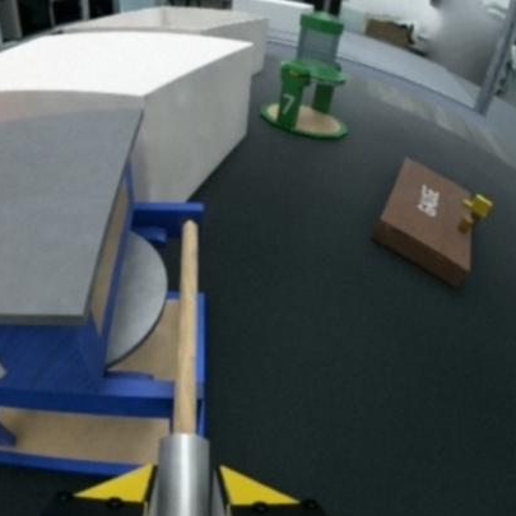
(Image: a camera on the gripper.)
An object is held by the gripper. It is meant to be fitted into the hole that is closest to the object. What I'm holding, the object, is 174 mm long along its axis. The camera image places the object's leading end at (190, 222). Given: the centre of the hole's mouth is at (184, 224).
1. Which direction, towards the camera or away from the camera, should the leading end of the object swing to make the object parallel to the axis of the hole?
Towards
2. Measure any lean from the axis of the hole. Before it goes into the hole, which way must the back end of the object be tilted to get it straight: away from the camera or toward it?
The back end must be tilted 7° away from the camera.
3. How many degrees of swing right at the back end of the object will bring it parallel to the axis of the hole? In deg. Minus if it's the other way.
0
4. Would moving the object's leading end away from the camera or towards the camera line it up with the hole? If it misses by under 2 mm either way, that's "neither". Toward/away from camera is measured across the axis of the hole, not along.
Away
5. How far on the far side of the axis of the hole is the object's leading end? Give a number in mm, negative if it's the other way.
-4.4
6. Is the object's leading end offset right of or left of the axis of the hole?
Right
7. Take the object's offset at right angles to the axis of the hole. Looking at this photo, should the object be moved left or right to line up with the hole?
It should be moved left.
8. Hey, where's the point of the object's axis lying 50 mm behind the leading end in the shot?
(188, 275)
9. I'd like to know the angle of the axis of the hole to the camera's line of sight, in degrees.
39°
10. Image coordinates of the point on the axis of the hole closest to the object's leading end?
(184, 228)
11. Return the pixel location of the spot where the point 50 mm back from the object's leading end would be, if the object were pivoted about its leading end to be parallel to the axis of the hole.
(188, 284)
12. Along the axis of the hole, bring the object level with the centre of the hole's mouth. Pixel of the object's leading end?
(190, 219)
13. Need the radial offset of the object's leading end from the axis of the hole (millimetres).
5.4 mm
